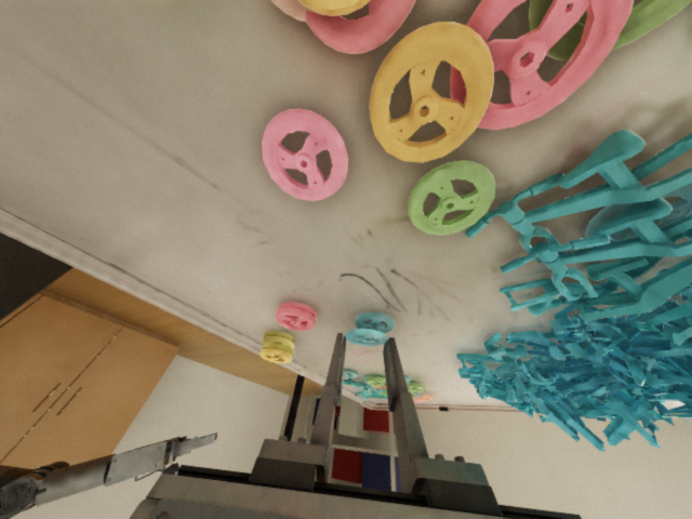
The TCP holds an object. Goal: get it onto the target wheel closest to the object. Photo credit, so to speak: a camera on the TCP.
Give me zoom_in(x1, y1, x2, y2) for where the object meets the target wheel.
zoom_in(310, 270, 420, 380)
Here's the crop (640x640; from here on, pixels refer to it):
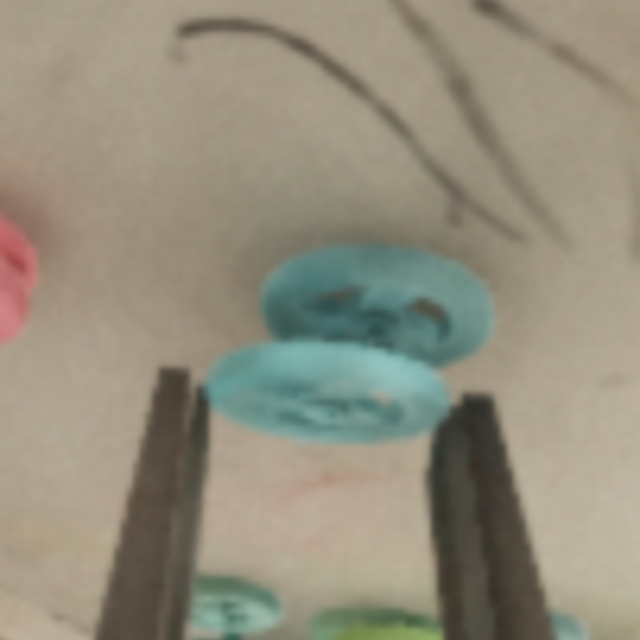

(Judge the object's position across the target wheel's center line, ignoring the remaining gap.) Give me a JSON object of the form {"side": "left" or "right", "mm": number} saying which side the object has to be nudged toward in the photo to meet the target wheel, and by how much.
{"side": "right", "mm": 6.1}

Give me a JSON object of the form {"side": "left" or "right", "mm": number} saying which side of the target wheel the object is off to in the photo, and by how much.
{"side": "left", "mm": 6.1}

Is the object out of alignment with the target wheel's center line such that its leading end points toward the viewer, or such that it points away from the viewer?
Toward

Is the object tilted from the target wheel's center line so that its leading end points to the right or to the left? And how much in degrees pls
0 degrees
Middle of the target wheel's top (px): (374,330)
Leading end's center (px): (326,375)
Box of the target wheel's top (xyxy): [261, 274, 492, 380]
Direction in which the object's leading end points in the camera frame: [0.09, -0.79, 0.61]
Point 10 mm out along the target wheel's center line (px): (374,407)
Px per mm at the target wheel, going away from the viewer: 3.5

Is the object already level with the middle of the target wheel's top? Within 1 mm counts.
No
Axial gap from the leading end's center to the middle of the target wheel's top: 6.3 mm
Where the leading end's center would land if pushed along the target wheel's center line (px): (328,328)
